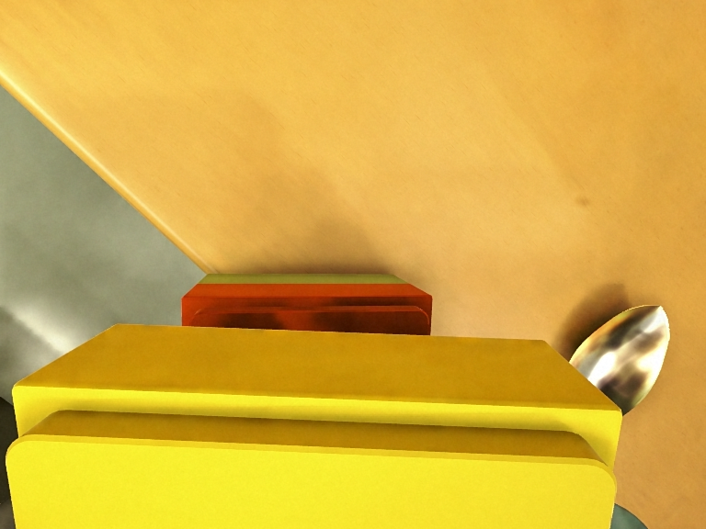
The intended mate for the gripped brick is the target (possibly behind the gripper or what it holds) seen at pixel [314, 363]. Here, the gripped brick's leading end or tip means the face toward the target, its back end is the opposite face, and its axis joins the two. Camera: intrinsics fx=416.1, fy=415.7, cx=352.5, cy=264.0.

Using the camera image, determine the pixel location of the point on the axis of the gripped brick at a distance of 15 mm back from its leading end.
(315, 499)
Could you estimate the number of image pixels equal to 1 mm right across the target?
4.1
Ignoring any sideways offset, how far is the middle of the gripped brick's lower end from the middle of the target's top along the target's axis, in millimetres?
38.0 mm
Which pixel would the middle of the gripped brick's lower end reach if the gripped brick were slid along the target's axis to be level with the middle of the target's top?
(308, 348)
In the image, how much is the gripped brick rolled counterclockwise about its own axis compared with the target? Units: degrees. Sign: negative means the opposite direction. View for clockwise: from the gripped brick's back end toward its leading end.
0
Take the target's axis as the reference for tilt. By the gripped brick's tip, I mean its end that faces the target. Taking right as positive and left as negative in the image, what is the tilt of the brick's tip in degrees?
13°
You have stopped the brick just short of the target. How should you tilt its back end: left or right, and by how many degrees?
Right, 13°
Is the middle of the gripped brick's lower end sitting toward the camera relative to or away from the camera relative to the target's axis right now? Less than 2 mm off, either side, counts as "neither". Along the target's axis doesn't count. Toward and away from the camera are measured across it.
toward
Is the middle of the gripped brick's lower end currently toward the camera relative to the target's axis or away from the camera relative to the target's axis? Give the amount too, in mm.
toward, 4.2 mm
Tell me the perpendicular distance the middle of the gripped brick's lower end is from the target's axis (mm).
4.3 mm
